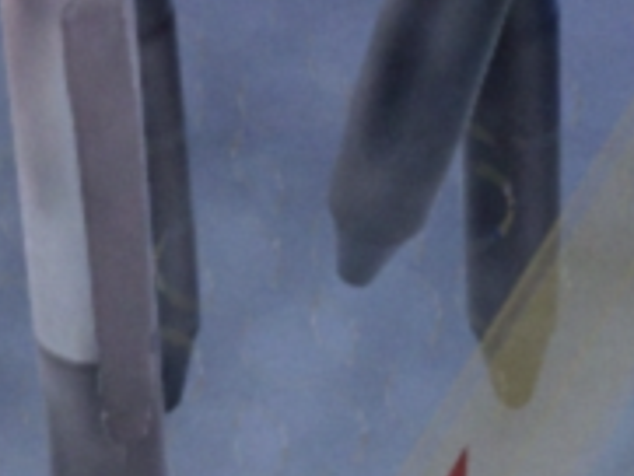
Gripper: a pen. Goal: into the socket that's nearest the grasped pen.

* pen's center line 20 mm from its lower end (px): (392, 160)
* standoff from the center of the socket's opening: 4 mm
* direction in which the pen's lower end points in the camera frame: [-0.21, 0.49, 0.85]

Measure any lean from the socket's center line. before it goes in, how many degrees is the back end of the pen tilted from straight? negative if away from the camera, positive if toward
+11°

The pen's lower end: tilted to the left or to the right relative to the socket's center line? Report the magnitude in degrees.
10° left

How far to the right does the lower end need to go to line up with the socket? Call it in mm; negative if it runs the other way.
+2

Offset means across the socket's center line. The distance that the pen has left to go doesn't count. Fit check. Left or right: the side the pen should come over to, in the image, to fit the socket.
Right
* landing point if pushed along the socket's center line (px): (353, 304)
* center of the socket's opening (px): (377, 310)
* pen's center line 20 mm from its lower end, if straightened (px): (356, 126)
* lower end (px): (354, 276)

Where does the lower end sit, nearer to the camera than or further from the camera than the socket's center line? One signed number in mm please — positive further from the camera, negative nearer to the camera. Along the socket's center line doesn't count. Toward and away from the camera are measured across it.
+1
